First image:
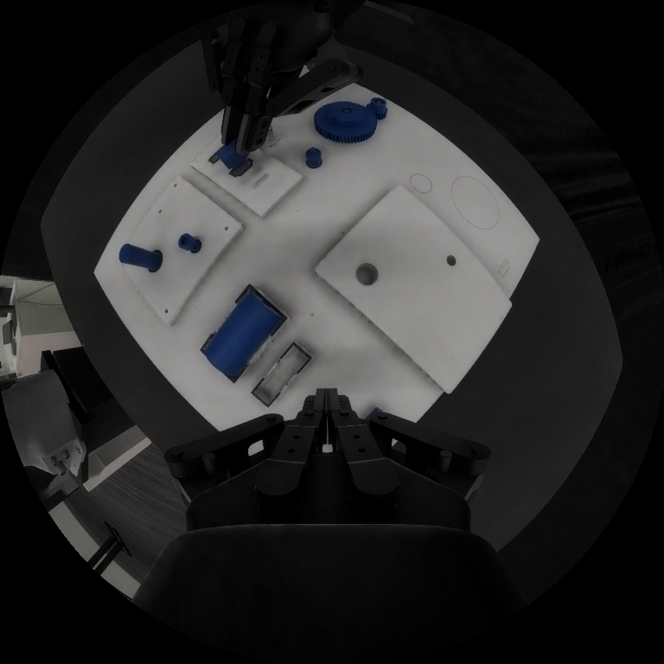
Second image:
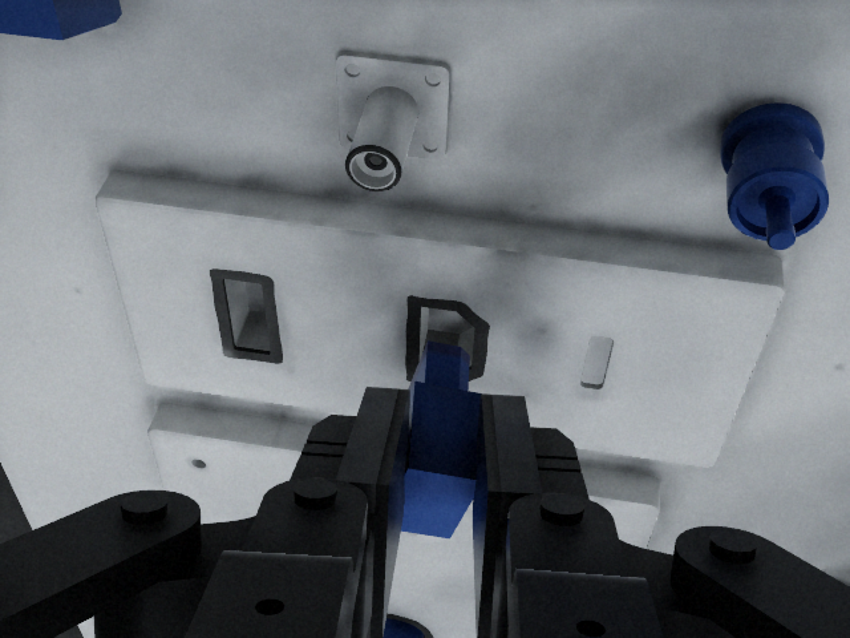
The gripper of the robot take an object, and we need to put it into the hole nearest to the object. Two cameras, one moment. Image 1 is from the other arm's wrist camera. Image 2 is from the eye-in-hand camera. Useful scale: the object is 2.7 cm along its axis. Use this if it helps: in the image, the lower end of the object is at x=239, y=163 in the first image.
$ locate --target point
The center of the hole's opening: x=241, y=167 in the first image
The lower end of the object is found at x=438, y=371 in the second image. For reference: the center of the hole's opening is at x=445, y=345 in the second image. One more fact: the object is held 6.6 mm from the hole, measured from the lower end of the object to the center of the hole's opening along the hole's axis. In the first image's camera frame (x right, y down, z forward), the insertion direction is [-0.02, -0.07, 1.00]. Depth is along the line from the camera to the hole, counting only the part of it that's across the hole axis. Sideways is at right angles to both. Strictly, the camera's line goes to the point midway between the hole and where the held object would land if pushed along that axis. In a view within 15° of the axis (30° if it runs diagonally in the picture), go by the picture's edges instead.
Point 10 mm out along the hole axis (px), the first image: x=238, y=161
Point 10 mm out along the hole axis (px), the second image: x=437, y=387

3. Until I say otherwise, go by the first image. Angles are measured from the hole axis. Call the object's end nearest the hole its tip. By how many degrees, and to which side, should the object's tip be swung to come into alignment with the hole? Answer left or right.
3 degrees, left

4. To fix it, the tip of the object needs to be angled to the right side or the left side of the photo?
It needs to be angled to the left side.

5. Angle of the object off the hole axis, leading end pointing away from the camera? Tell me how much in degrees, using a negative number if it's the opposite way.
7

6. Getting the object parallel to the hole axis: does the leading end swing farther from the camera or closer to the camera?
Closer
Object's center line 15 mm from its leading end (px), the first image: x=234, y=155
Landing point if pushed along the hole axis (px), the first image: x=241, y=167
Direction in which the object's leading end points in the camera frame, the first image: [-0.04, -0.20, 0.98]
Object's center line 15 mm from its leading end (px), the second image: x=433, y=444

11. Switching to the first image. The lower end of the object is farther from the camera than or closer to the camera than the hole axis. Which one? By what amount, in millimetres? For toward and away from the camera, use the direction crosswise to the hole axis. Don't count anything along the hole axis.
0.4 mm farther
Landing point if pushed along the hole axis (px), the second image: x=444, y=344

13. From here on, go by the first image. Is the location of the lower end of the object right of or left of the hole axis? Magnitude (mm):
0.2 mm right
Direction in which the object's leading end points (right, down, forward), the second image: [0.06, -0.79, 0.62]
